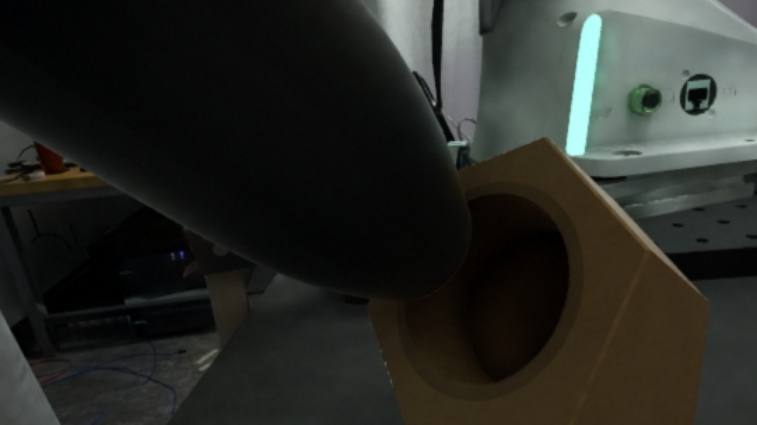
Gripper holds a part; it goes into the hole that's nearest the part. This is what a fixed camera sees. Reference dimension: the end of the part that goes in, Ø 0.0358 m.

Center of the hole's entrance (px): (476, 284)
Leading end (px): (418, 247)
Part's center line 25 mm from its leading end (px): (339, 175)
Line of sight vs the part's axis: 44°
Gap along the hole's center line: 5.2 mm
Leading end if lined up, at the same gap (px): (459, 276)
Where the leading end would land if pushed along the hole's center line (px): (434, 255)

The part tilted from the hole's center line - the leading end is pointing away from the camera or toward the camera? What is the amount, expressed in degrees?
5° away

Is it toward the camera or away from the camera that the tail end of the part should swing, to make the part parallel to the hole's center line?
Away

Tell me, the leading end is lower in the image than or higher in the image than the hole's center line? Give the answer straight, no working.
Higher

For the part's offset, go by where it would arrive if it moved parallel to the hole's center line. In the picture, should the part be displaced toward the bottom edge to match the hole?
Yes

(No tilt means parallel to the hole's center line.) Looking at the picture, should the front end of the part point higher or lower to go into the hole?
higher

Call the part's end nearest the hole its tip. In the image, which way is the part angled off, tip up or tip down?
Tip down

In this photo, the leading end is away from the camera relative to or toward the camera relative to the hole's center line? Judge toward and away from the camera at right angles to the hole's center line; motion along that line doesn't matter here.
Away

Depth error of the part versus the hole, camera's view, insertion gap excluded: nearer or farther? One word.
farther
